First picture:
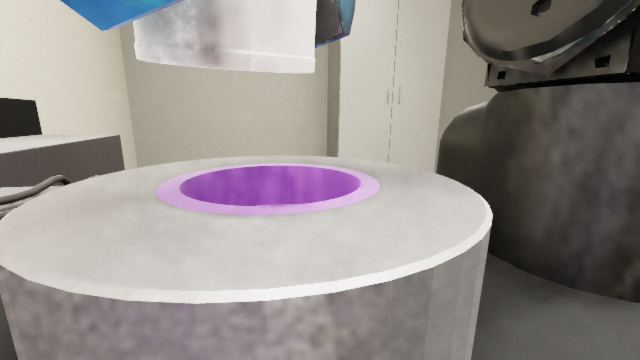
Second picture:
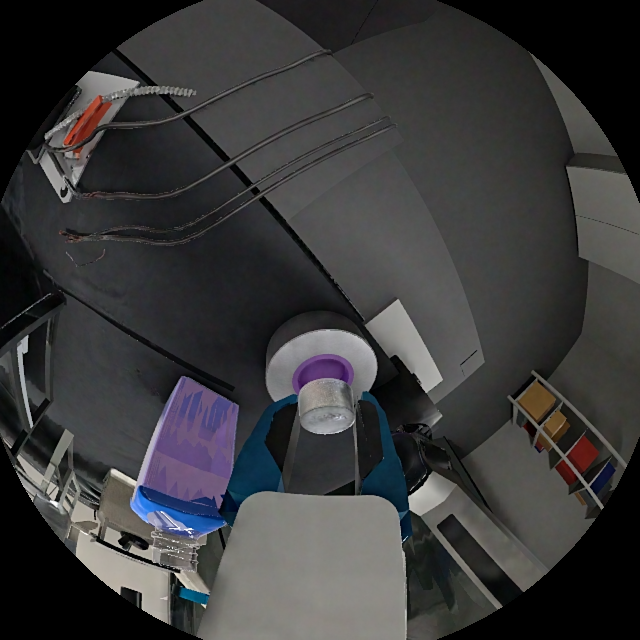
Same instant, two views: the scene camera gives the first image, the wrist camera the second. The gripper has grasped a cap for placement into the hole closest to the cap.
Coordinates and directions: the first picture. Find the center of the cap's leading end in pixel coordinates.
[232, 65]
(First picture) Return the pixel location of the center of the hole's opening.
[274, 179]
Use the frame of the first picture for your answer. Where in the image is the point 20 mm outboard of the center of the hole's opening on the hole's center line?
[272, 102]
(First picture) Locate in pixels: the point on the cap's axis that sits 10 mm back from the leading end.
[231, 20]
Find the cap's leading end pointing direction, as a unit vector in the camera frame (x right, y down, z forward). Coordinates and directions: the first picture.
[-0.08, 0.92, 0.39]
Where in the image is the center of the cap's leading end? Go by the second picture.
[325, 395]
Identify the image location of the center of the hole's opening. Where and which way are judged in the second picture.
[323, 380]
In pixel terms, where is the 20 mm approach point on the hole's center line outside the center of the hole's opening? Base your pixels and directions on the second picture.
[328, 395]
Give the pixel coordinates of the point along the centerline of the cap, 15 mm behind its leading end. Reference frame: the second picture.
[327, 411]
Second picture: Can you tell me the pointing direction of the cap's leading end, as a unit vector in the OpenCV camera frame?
[-0.04, -0.56, 0.83]
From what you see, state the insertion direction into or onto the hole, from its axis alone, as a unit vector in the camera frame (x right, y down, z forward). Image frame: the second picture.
[-0.17, -0.43, 0.89]
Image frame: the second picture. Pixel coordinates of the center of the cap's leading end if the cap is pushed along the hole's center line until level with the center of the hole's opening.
[319, 372]
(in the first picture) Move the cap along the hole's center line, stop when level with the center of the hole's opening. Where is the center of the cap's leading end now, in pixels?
[239, 178]
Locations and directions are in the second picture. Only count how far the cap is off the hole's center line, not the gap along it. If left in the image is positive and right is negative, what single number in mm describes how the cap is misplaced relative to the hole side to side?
+1.7 mm
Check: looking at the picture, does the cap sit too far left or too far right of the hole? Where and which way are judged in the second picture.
Too far left
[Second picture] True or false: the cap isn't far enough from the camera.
True
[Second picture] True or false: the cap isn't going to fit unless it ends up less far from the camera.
False
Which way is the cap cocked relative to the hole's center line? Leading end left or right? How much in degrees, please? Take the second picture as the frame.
9 degrees right
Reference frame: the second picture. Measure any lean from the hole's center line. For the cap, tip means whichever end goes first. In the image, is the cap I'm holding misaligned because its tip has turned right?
Yes
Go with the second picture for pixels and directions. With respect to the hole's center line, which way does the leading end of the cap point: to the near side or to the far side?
near side
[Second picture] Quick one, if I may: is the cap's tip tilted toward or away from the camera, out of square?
Toward
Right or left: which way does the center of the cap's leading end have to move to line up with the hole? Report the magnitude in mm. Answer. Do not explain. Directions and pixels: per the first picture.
9.3 mm right
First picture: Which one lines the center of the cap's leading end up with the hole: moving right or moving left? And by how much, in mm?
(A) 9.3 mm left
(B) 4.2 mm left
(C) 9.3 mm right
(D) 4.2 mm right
C
